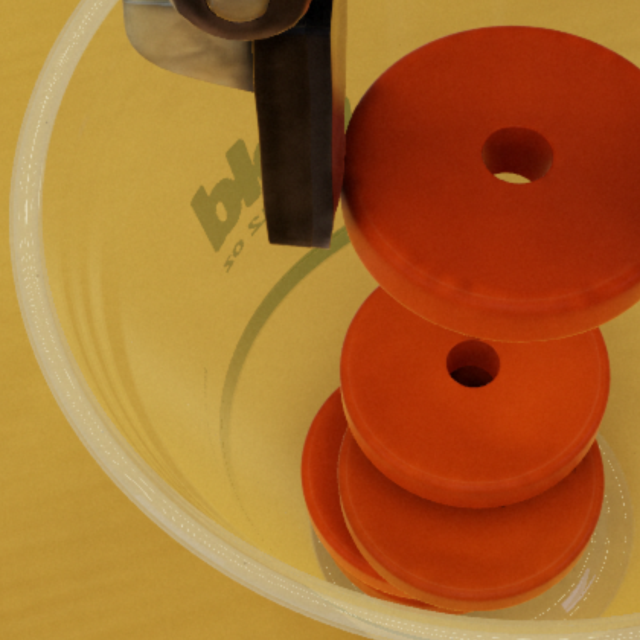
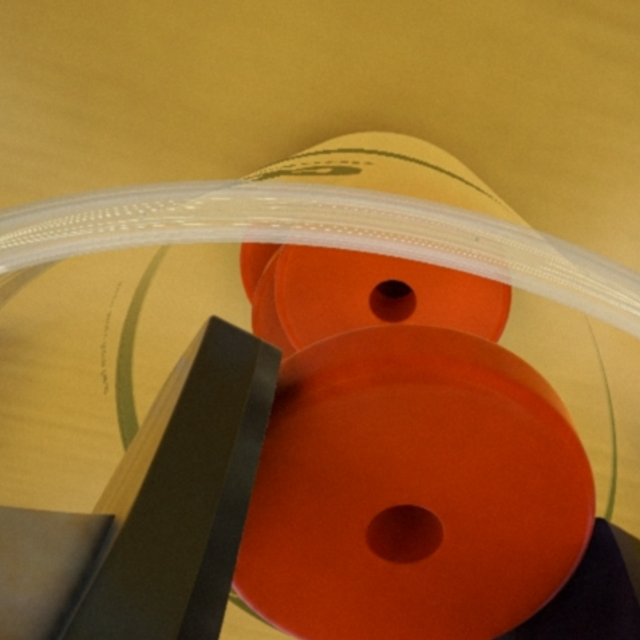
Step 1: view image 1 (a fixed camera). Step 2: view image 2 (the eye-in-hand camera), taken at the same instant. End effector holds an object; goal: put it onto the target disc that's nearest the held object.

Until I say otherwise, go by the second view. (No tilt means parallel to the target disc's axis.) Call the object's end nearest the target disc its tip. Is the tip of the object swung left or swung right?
It's swung left.

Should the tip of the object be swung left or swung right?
It should be swung right.

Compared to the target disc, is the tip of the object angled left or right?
Left.

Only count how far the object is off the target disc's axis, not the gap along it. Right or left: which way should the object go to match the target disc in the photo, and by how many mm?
Left, 2.5 mm

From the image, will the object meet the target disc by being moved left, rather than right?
Yes

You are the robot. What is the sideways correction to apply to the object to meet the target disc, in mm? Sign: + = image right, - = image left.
-2.5 mm
